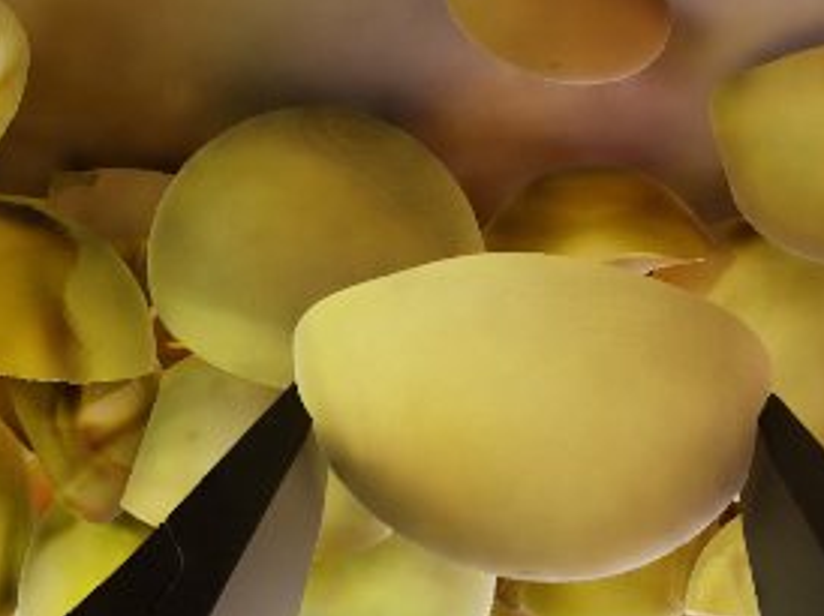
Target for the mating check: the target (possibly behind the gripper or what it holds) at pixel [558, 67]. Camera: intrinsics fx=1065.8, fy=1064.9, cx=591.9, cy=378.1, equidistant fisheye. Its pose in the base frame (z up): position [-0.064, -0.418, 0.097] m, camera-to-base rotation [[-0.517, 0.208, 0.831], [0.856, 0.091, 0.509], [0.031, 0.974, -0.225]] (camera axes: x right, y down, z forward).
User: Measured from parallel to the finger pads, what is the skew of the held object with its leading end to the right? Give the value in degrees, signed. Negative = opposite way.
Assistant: -2

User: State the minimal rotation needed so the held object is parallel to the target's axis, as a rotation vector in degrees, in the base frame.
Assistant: [-6, 10, 0]

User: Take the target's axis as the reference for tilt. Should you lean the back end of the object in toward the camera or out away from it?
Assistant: away

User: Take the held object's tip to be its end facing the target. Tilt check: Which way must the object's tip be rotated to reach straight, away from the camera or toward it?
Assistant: The tip must be rotated 11° toward the camera.

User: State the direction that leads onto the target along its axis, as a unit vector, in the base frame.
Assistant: [0.00, 0.00, -1.00]

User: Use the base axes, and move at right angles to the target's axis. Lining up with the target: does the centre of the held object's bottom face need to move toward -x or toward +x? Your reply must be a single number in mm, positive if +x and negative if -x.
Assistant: -1.6

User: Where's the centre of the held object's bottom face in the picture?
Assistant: (539, 371)

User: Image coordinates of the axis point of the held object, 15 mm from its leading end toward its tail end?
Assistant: (540, 472)

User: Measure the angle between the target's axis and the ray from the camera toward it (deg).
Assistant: 60

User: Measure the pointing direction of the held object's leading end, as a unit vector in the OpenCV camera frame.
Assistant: [-0.02, -0.91, 0.41]

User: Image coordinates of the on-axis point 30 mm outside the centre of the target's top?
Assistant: (562, 246)

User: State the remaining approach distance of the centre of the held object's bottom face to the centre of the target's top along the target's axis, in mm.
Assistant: 48.8 mm

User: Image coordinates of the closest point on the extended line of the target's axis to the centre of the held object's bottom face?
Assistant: (565, 371)

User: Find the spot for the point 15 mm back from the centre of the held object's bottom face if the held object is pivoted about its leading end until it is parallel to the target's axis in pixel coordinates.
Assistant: (541, 477)
